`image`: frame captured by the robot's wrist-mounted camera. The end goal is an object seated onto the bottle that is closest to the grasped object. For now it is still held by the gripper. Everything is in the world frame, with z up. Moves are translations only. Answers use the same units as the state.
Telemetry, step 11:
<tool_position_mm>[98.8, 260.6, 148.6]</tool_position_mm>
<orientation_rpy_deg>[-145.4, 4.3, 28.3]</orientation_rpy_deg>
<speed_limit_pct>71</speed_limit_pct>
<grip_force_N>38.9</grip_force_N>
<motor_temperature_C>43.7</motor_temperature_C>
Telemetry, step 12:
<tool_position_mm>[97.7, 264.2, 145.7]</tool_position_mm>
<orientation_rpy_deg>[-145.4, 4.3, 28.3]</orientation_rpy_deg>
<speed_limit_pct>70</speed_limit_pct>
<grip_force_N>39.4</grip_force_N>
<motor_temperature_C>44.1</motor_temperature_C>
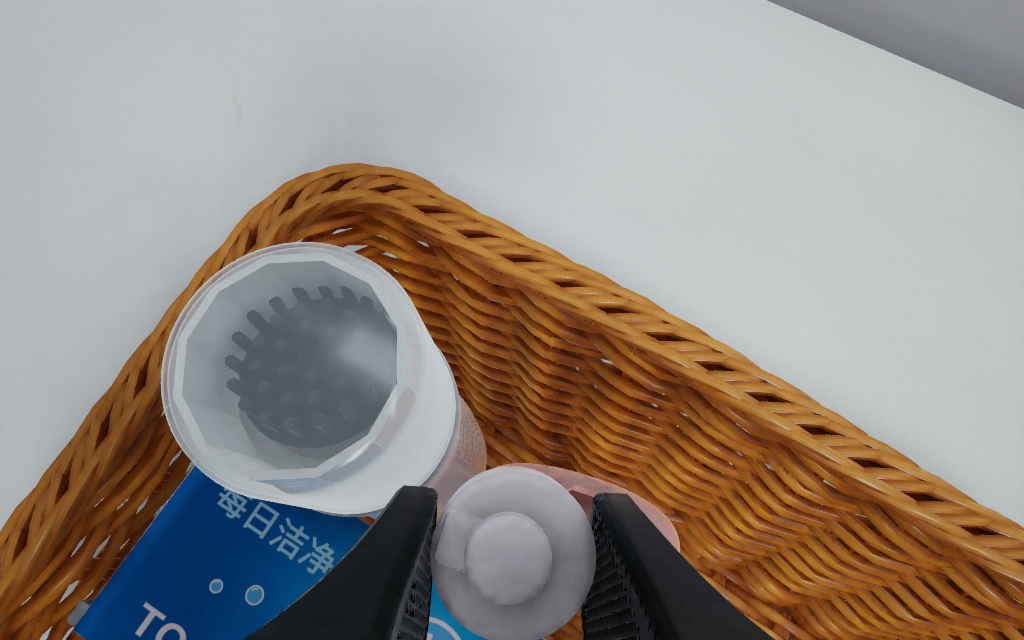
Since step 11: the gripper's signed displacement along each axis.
[-1.1, 3.6, -2.9]
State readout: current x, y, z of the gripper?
[97.7, 264.2, 145.7]
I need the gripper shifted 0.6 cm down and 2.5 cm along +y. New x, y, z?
[97.7, 289.2, 139.7]
